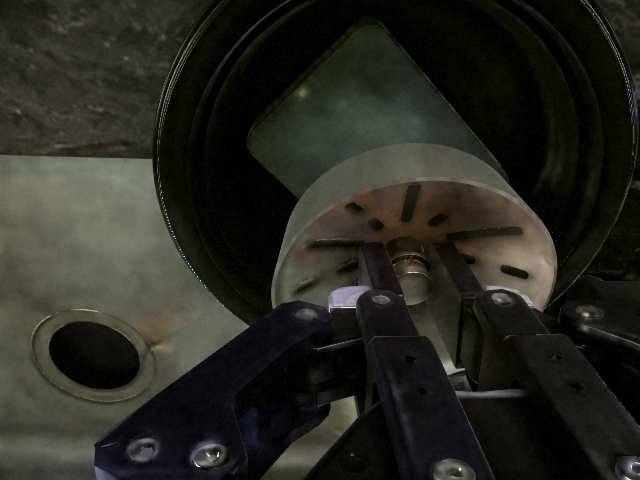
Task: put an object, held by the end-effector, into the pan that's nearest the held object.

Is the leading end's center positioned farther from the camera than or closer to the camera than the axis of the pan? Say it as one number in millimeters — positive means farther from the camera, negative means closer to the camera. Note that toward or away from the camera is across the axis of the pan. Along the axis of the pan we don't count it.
6.7
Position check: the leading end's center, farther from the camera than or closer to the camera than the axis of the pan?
Farther
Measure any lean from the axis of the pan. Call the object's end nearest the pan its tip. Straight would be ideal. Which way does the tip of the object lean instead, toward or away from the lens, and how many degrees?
Toward the lens, 9°
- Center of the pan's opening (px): [390, 195]
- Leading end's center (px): [401, 246]
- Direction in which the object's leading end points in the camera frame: [-0.03, -0.63, 0.78]
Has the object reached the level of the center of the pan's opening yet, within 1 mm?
No
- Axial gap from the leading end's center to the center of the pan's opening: 26.1 mm
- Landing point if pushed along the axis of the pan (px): [394, 210]
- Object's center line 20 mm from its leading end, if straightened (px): [408, 281]
